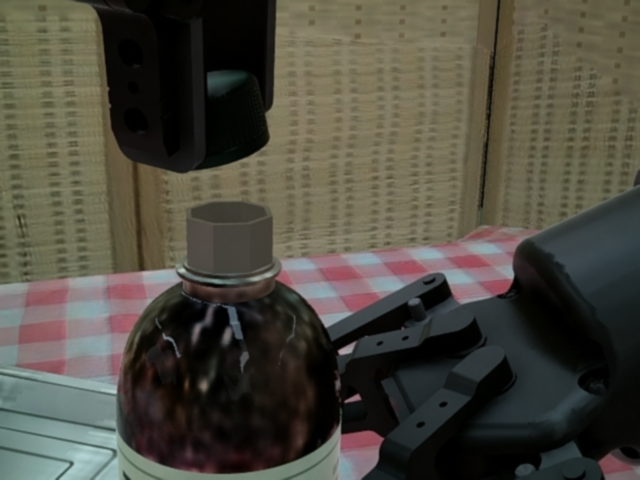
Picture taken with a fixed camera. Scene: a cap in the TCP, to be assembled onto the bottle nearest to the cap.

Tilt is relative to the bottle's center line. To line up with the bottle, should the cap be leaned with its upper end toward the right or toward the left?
Its upper end should be leaned toward the right.
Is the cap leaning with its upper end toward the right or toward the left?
Its upper end is leaning toward the left.
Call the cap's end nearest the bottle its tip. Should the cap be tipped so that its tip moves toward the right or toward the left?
Its tip should move toward the left.
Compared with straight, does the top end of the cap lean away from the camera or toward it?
toward
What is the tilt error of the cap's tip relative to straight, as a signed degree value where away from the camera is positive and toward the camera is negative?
+6°
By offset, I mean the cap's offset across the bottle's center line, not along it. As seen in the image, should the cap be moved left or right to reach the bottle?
Right
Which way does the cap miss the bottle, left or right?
left
